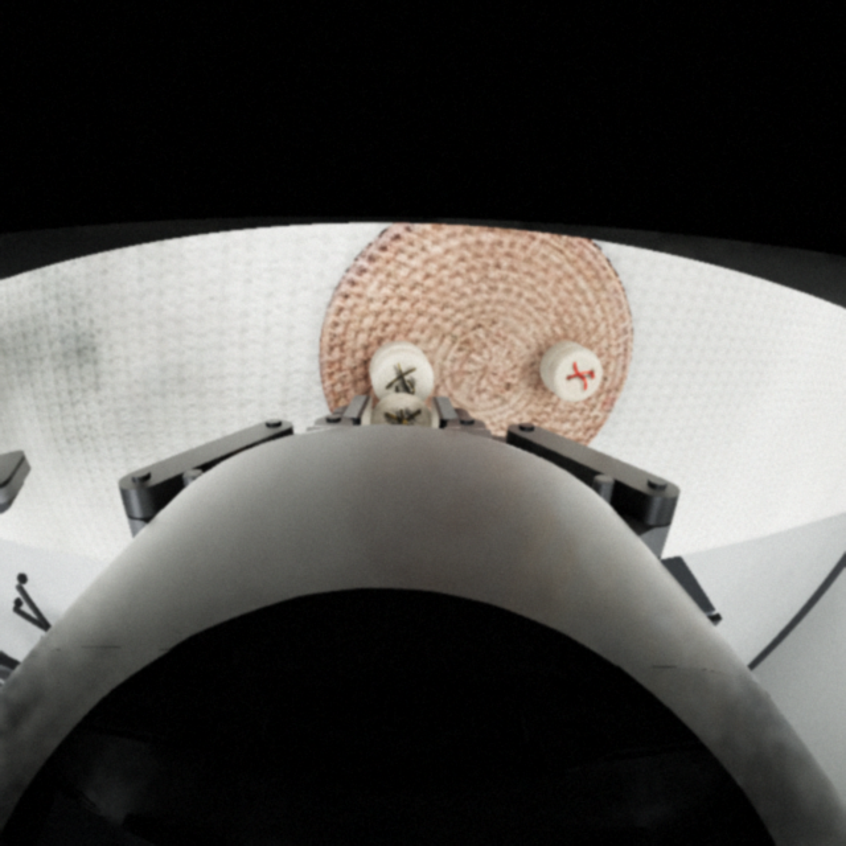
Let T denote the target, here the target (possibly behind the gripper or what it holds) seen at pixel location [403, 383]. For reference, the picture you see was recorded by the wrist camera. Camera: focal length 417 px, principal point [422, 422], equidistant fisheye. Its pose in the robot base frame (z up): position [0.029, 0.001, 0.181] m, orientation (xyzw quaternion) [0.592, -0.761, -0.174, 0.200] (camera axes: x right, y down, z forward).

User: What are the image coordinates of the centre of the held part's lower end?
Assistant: [401, 421]
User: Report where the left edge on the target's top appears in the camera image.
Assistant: [372, 387]
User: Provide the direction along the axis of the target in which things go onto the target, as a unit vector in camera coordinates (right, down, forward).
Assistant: [-0.10, -0.50, 0.86]
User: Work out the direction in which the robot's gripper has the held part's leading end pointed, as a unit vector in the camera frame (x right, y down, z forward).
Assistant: [-0.04, -0.29, 0.96]
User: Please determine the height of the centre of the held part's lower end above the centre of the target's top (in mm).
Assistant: 4.4
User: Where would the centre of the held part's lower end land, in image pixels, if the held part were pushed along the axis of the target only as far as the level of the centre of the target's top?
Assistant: [400, 416]
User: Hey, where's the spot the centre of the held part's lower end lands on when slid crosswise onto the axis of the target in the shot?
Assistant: [403, 388]
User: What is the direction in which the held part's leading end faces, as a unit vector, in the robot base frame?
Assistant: [-0.24, 0.00, -0.97]
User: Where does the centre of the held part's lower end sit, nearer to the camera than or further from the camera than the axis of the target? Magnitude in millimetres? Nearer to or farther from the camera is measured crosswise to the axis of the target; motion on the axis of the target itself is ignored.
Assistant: 15.7 mm further
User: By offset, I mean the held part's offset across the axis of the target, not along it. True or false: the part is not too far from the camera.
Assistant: False
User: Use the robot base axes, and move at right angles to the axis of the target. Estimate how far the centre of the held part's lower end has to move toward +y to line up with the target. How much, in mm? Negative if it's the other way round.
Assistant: -5.0
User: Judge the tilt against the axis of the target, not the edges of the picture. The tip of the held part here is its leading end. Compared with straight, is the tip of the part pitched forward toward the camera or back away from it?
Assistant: The tip is pitched back away from the camera.
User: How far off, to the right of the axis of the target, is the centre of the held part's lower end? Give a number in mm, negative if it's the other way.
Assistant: -2.8
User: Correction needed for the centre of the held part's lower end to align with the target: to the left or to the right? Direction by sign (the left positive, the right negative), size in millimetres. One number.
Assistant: -2.8
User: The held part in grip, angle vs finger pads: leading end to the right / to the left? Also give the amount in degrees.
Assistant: Unclear from this view: probably between 23.0° left and 9.0° right. A closer look or another angle would help.
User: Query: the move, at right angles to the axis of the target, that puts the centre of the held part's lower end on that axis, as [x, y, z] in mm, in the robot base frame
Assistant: [15.1, -5.0, 0.0]
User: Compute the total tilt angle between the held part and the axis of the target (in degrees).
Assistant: 14.1
